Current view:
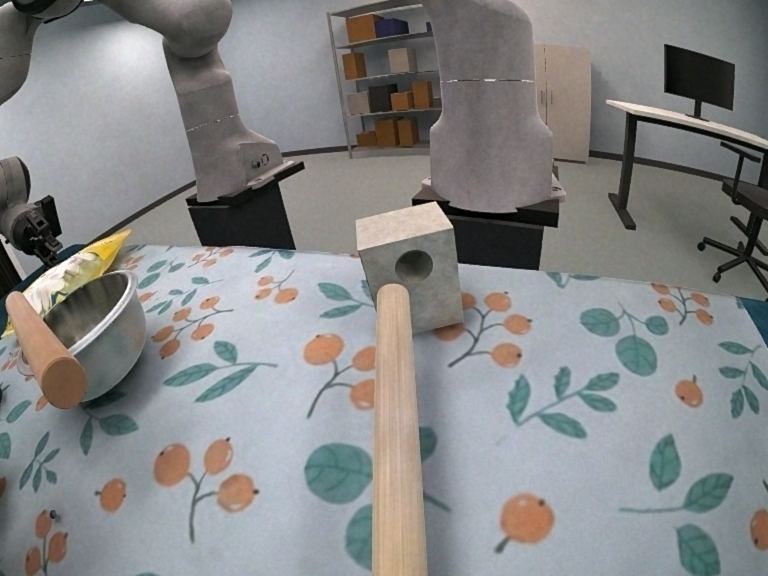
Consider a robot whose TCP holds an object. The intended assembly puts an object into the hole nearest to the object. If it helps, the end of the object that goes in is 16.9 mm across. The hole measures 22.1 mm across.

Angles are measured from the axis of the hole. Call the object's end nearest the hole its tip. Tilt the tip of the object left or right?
Left

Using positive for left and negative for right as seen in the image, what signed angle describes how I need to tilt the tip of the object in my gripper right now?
7°

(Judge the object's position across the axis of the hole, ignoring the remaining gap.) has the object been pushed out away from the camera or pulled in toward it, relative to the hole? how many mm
pushed out away from the camera, 3.3 mm

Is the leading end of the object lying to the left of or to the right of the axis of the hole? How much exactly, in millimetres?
15.5 mm left

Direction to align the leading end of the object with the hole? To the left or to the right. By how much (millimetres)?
15.5 mm right

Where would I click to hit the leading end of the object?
(392, 295)

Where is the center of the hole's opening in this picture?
(414, 267)

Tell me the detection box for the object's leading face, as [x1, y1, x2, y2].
[377, 282, 408, 307]

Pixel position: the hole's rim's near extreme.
(410, 250)

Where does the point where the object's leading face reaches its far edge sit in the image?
(396, 306)

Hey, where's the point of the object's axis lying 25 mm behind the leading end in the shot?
(393, 328)

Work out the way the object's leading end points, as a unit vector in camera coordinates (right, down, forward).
[0.00, -0.62, 0.79]

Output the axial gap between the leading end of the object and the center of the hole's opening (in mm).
16.4

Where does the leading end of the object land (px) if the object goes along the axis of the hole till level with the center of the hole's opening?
(389, 278)

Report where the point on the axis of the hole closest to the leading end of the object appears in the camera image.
(419, 282)

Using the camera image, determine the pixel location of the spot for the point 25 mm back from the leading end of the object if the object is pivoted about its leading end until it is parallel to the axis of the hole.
(399, 325)

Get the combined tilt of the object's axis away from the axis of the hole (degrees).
7
